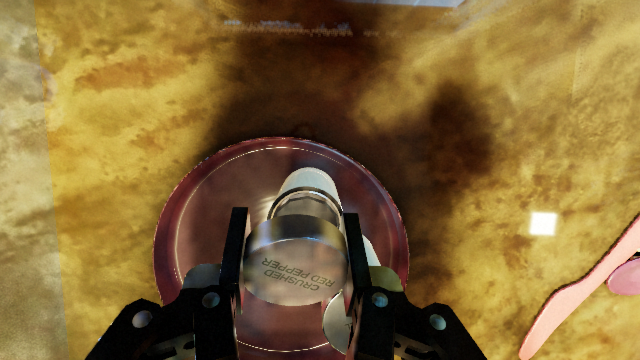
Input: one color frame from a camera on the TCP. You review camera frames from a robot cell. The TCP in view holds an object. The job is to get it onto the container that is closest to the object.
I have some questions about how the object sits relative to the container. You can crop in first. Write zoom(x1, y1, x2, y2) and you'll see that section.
zoom(190, 130, 400, 340)
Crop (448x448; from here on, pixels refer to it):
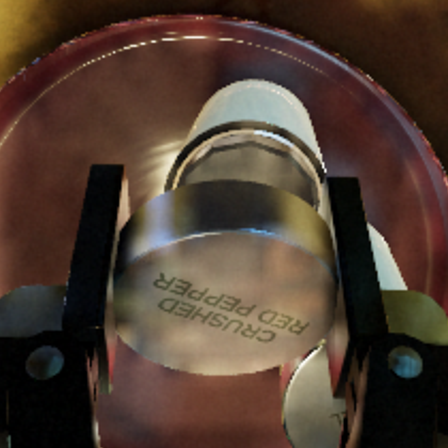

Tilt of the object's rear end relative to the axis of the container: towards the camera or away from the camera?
away

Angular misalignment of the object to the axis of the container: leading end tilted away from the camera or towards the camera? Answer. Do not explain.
towards

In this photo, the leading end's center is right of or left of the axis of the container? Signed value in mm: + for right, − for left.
-3.2

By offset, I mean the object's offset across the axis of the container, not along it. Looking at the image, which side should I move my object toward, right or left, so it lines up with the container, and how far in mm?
Right, 3.2 mm

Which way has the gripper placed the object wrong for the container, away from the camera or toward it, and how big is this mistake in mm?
Toward the camera, 1.4 mm.

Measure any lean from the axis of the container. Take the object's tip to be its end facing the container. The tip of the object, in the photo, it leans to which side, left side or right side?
left

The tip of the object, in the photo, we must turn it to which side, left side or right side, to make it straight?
right
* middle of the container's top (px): (246, 216)
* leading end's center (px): (226, 258)
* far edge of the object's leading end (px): (212, 324)
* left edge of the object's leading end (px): (114, 254)
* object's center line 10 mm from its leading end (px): (226, 300)
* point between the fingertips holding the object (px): (226, 197)
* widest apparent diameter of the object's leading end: 220 px
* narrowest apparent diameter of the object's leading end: 145 px
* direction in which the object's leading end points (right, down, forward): [-0.06, -0.61, 0.79]
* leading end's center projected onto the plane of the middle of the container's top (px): (233, 208)
